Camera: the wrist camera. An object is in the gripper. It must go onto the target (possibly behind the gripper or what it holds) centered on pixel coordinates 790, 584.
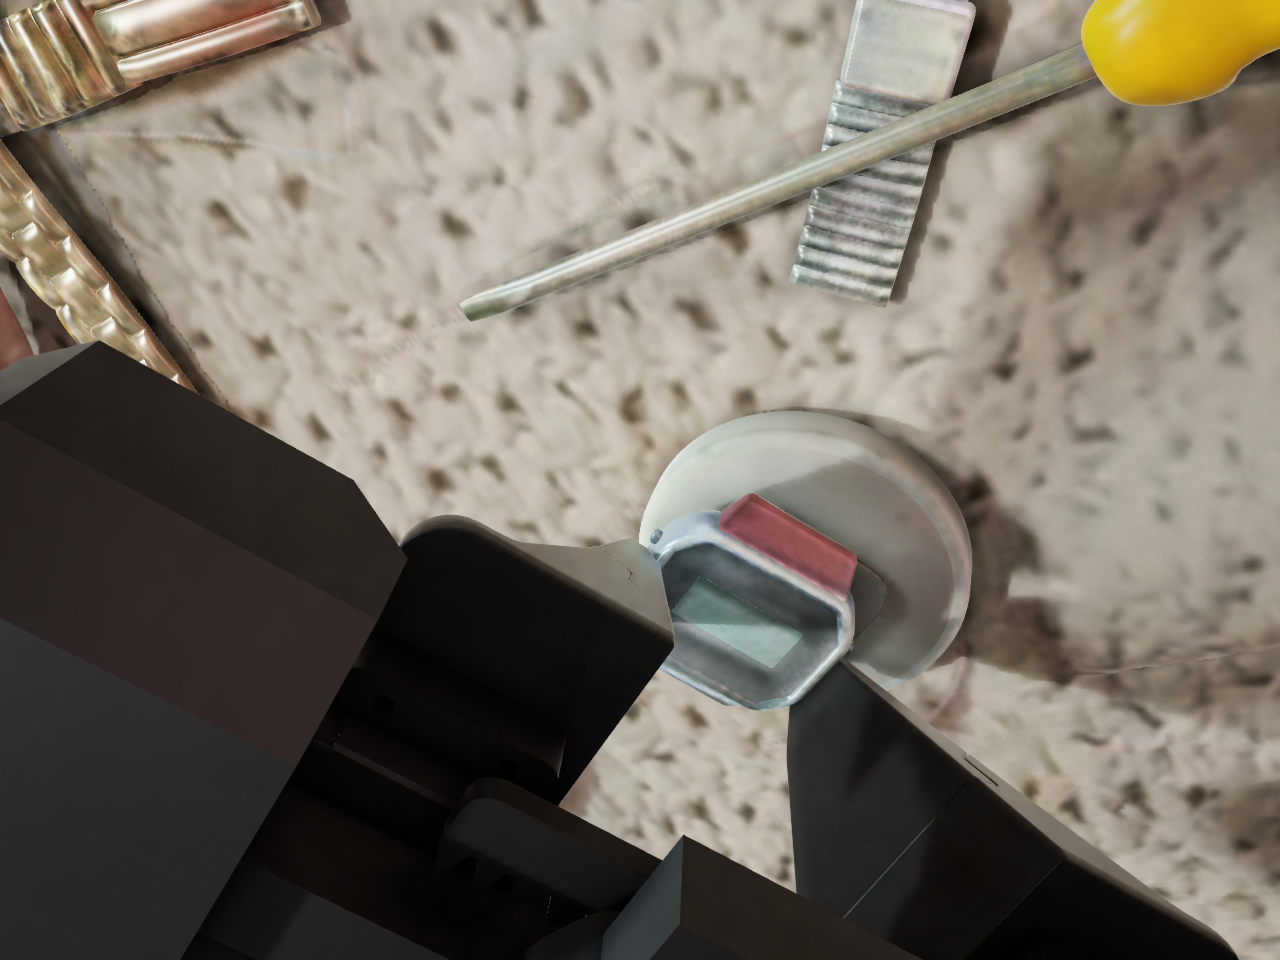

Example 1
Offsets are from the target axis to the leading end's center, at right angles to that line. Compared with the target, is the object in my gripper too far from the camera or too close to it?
It's too close to the camera.
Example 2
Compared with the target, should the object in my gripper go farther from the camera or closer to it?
It should go farther from the camera.
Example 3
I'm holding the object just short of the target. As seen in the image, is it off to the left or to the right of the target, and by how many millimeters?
To the left, 7.6 mm
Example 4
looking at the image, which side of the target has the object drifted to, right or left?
left
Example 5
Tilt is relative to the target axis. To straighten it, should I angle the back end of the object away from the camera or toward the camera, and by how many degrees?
Away from the camera, 2.0 degrees
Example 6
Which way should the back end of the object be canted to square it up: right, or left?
It should be canted left.
